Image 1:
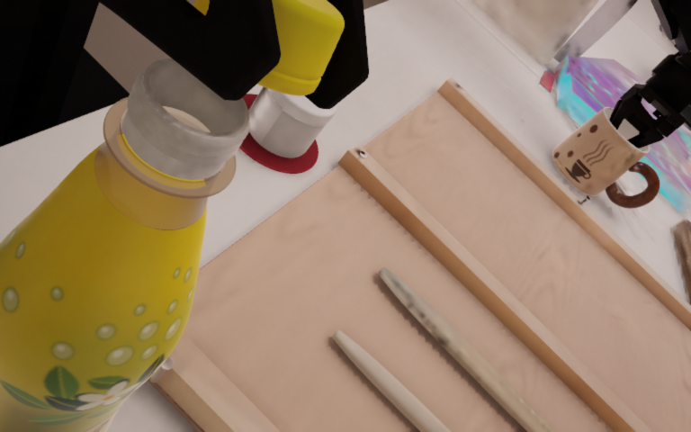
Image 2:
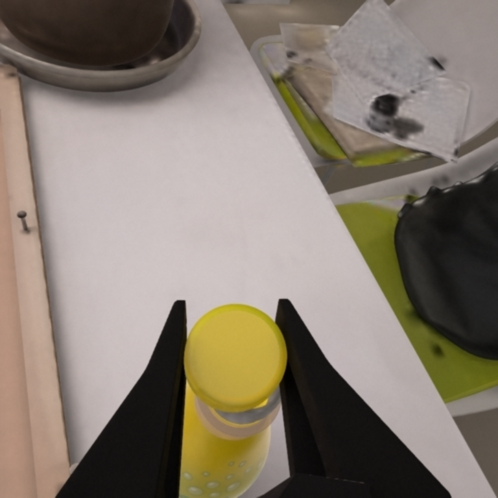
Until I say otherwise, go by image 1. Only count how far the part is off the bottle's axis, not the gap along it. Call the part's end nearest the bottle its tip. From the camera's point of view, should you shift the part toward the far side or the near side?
The near side
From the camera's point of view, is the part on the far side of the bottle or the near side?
The far side
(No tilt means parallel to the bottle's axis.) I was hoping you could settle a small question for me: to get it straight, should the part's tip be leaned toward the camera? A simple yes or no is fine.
No
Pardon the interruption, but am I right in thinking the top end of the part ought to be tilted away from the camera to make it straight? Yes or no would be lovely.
No
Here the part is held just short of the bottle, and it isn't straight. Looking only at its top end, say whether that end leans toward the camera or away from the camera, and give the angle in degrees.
Away from the camera, 15°
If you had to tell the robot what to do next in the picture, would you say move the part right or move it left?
I'd say move it left.
